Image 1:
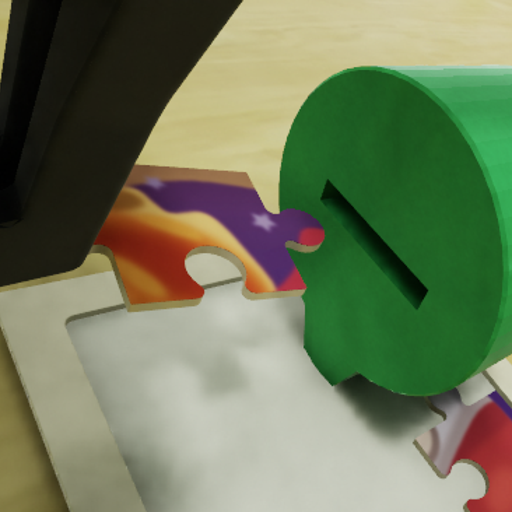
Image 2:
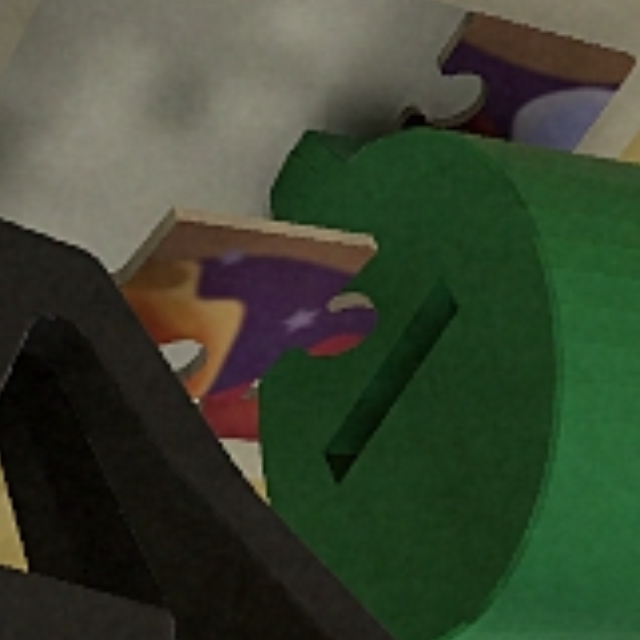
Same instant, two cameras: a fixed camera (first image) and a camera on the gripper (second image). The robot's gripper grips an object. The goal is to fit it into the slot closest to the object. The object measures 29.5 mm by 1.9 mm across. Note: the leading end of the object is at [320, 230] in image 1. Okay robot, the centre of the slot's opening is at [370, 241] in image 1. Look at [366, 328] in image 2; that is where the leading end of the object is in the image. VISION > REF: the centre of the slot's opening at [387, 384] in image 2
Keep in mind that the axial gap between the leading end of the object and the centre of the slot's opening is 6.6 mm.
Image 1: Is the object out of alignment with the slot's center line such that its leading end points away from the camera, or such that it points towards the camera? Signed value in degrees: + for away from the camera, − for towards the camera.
+2

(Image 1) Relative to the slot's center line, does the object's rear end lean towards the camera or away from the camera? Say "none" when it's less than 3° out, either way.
none

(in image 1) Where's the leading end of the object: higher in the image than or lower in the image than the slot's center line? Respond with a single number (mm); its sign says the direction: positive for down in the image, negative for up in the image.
-5

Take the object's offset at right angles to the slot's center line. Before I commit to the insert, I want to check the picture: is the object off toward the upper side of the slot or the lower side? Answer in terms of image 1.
It's off toward the upper side in the picture.

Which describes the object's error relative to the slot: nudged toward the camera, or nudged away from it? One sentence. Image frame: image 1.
It's nudged away from the camera.

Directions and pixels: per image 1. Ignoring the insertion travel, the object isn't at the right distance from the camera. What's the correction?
Bring it closer to the camera.

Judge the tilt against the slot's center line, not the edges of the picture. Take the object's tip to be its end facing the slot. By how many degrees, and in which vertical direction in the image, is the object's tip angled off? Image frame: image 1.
11° down

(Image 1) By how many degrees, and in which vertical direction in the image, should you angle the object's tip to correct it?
11° up

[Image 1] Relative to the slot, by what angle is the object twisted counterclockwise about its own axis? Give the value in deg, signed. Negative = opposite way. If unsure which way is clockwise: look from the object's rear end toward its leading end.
-5

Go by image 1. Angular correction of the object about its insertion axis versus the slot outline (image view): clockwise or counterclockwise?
counterclockwise

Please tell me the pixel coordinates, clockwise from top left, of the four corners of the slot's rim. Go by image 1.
[327, 178], [428, 290], [417, 310], [320, 200]

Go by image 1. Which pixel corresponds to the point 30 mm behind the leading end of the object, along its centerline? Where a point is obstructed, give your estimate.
[167, 231]

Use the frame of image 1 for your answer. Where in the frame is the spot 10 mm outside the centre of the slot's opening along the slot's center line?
[330, 253]

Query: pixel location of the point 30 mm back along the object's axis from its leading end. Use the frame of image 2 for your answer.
[174, 308]

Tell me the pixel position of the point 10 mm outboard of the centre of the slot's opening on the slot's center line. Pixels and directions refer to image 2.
[320, 378]

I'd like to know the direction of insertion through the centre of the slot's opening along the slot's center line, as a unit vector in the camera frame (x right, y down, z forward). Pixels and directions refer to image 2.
[0.86, 0.14, 0.48]

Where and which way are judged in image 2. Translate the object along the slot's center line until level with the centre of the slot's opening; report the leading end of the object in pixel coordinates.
[410, 332]

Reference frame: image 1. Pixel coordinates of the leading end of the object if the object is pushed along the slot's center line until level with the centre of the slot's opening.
[346, 223]

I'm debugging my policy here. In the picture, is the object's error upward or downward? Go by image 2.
Upward

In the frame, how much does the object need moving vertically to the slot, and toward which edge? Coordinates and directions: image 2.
7 mm, toward the bottom edge
